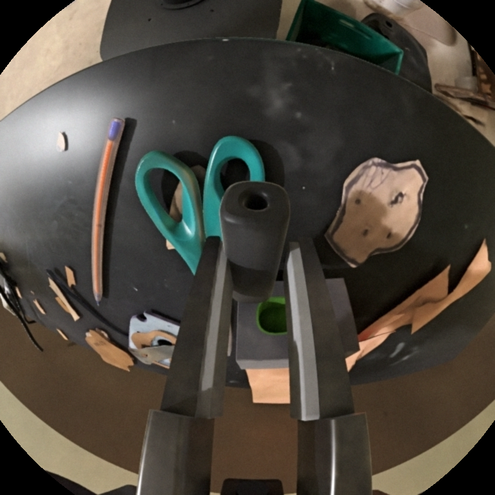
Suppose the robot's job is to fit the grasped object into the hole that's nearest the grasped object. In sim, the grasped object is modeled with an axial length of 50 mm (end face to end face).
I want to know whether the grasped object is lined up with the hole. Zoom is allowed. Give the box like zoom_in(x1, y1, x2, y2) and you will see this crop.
zoom_in(100, 150, 350, 400)
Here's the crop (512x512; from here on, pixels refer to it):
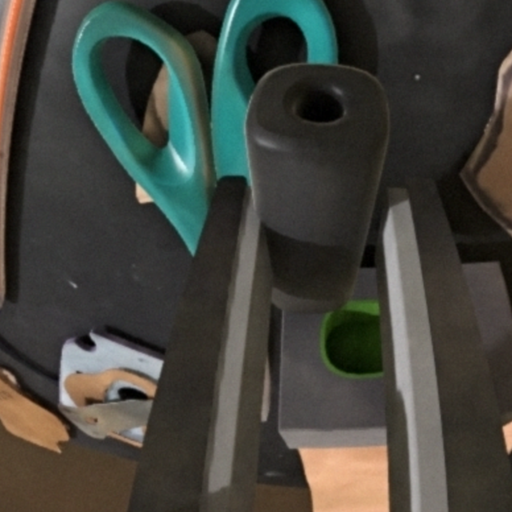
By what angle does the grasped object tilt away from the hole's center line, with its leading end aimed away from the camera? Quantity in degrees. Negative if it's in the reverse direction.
+5
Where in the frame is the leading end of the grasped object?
(310, 277)
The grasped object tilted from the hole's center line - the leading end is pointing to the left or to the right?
Left
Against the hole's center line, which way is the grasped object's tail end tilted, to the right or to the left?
Right
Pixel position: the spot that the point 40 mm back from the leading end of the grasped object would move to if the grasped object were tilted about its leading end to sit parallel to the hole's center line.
(300, 129)
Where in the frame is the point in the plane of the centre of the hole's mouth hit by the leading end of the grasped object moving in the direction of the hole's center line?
(312, 312)
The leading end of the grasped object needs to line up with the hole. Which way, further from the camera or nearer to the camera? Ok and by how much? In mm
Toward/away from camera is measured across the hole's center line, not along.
Nearer, 5.9 mm
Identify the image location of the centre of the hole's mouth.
(367, 337)
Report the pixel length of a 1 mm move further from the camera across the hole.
3.9
